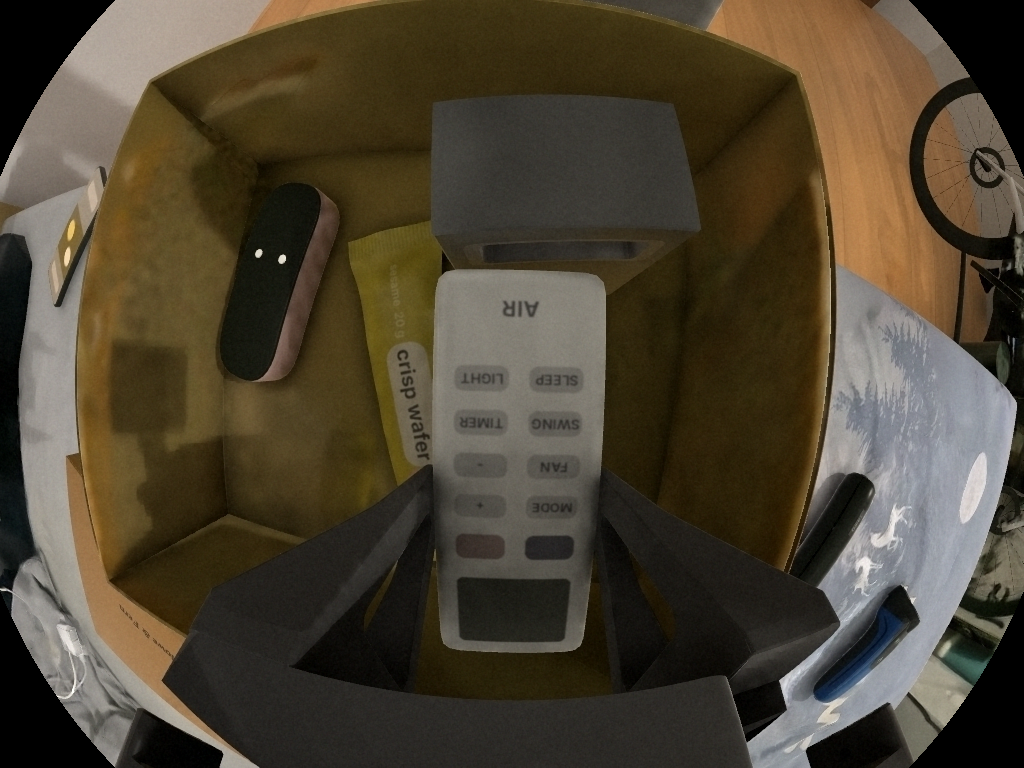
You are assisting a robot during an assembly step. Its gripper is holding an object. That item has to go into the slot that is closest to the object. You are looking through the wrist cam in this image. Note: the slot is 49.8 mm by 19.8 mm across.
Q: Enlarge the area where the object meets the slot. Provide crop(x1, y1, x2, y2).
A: crop(160, 100, 730, 670)
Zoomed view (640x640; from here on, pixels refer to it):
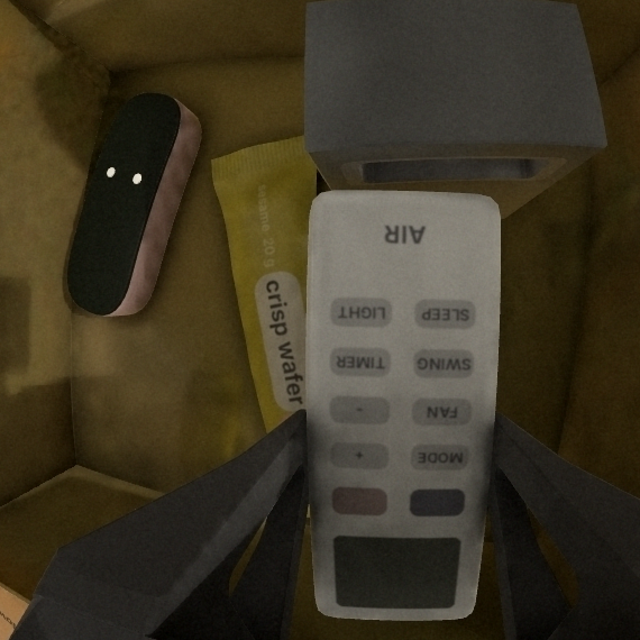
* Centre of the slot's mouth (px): [453, 170]
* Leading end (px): [405, 196]
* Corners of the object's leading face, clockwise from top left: [316, 187], [495, 192], [482, 206], [326, 202]
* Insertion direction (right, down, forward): [-0.06, -1.00, -0.06]
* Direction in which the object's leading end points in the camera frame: [0.02, -1.00, -0.04]
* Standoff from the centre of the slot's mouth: 7.6 mm
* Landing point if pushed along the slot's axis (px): [403, 168]
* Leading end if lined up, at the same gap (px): [455, 197]
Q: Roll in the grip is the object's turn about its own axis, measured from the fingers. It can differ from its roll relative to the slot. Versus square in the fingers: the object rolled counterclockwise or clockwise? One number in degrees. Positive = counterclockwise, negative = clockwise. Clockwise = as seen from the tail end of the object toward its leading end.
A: 1
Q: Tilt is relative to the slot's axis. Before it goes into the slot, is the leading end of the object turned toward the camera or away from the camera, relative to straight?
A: away
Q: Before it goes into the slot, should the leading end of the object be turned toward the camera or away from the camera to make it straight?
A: toward
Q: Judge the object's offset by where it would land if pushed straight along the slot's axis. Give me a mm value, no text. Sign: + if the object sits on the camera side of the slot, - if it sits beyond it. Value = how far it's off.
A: 4.4
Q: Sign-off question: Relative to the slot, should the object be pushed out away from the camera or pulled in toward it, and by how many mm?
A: Out away from the camera, 4.4 mm
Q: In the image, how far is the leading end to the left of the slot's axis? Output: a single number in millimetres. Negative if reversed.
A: 13.1
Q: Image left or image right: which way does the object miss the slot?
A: Image left
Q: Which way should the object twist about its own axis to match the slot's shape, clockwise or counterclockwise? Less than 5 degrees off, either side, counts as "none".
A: none
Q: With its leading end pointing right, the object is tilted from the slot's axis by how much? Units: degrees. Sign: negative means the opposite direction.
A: 4
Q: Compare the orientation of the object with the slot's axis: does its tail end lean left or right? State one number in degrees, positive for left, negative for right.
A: 4
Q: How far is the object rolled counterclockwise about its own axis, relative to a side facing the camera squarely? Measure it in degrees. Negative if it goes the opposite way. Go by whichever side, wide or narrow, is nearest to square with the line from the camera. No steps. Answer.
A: -1
